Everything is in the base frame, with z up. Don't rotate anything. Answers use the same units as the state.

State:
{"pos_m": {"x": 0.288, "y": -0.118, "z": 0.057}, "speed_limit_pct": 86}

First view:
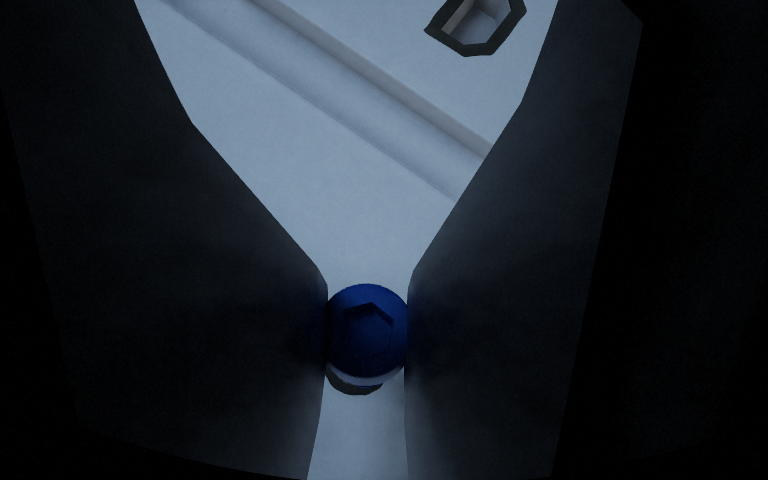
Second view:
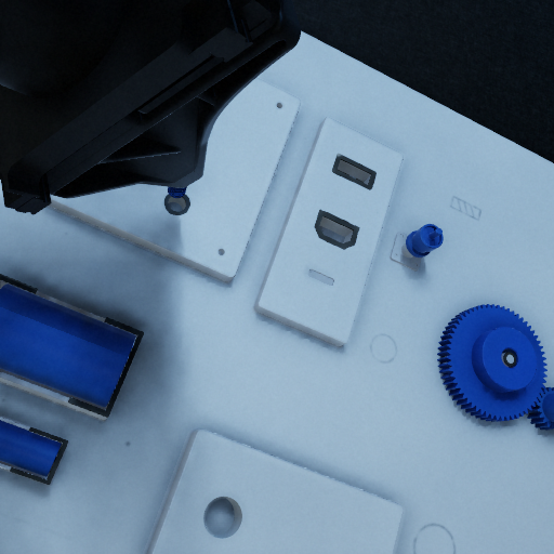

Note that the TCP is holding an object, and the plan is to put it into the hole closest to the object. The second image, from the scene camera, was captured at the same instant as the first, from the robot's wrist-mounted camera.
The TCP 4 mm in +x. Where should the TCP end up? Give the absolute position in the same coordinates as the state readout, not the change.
{"x": 0.292, "y": -0.118, "z": 0.057}
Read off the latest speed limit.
86%
